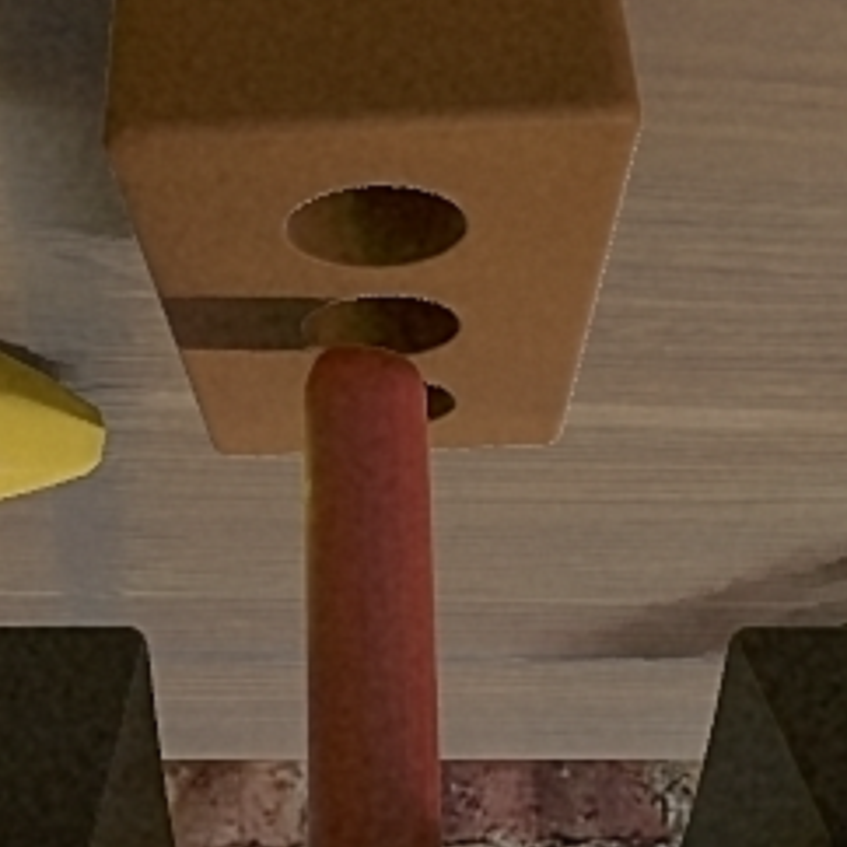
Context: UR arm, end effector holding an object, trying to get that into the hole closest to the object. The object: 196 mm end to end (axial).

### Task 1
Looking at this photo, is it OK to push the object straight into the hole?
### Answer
Not yet. Swing the object's back end 5° right and 4° away from the camera, pivoting on its leading end. Move the object 2.3 mm right and 2.0 mm away from the camera. Then push it straight in.
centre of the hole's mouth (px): (380, 328)
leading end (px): (363, 354)
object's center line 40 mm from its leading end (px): (343, 695)
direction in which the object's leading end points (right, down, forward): [0.08, -0.79, 0.61]
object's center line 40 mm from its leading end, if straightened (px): (376, 701)
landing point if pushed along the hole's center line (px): (362, 322)
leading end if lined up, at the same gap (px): (382, 360)
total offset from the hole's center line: 3.1 mm
